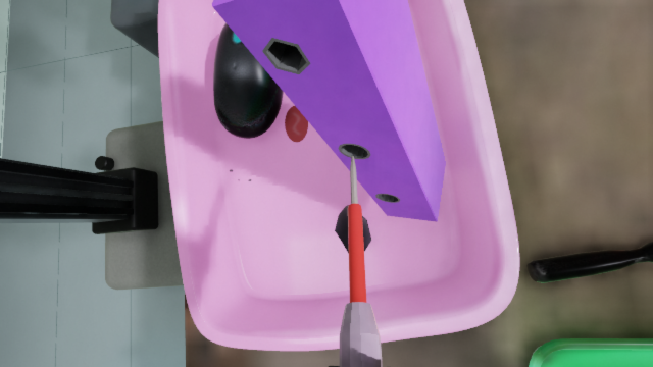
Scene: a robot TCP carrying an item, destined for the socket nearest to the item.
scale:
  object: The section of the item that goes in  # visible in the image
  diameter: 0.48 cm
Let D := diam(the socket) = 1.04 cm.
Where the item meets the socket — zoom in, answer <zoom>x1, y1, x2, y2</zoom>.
<zoom>270, 120, 380, 230</zoom>
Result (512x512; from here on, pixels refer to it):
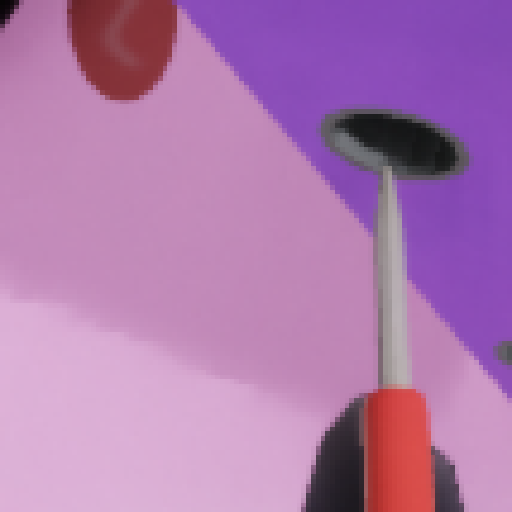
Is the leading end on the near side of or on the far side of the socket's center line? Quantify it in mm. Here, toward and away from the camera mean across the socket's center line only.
3.2 mm to the far side
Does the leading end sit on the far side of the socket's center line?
yes
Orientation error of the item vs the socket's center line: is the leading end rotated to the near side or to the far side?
far side
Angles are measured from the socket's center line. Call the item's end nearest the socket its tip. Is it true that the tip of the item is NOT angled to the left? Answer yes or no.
no
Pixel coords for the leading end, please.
[386, 170]
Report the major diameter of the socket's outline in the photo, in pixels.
130
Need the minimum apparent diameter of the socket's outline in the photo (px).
56
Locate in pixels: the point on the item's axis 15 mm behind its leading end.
[392, 322]
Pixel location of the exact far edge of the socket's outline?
[386, 172]
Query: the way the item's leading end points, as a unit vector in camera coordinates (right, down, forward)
[0.02, -0.82, 0.57]
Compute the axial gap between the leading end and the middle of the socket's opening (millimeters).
0.8
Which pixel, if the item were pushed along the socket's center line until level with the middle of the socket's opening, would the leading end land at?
[388, 161]
